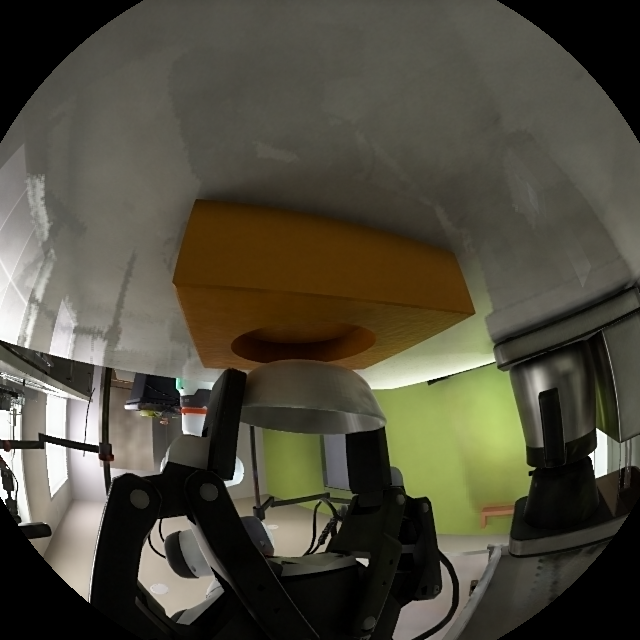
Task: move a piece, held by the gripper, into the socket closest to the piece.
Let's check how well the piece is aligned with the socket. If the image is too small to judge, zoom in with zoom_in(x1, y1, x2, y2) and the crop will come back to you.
zoom_in(170, 220, 410, 460)
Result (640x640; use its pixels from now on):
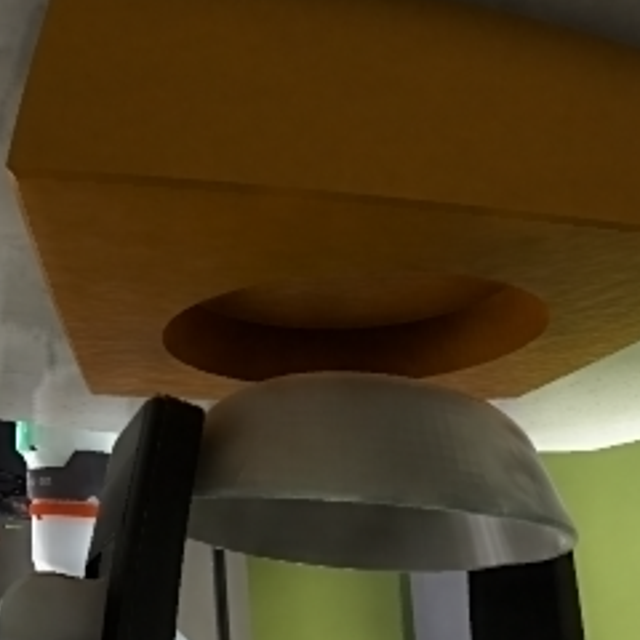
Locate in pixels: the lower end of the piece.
(368,418)
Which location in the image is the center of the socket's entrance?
(357,343)
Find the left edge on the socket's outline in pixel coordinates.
(169,353)
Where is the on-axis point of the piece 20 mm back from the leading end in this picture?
(359,532)
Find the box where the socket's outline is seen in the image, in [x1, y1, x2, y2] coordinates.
[162, 271, 550, 386]
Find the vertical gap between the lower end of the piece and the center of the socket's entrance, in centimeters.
1.33 cm
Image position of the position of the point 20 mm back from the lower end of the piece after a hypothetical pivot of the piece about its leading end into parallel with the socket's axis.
(376,534)
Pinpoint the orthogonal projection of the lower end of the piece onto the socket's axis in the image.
(362,418)
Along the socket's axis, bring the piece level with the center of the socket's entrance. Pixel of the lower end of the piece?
(362,343)
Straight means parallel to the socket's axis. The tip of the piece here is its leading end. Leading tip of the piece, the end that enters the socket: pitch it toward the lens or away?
Toward the lens
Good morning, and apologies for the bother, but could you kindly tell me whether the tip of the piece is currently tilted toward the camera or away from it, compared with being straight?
Away
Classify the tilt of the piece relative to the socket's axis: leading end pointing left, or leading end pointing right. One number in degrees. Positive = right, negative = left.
8
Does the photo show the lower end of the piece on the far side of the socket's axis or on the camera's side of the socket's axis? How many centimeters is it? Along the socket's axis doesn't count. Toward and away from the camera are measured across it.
Far side, 0.03 cm
